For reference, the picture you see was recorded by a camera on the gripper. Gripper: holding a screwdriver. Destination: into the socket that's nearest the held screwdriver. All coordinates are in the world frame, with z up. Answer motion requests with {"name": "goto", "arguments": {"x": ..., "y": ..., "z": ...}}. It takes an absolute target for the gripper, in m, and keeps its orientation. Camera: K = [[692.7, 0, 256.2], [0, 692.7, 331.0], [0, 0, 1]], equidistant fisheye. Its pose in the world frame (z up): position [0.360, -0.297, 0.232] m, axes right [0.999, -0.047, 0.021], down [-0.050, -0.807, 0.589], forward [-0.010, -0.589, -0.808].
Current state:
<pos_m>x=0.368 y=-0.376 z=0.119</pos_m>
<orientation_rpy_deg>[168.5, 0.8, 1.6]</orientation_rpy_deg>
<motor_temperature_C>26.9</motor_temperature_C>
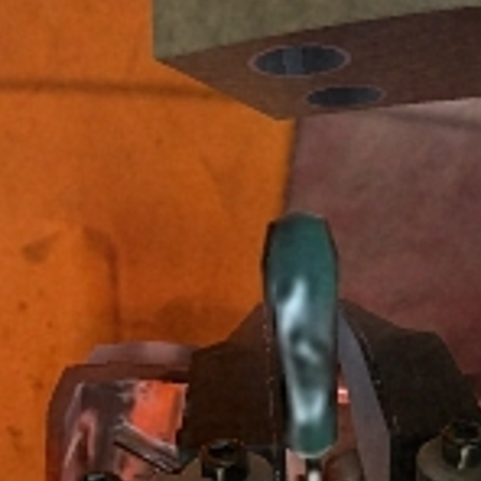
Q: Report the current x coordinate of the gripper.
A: 0.368 m
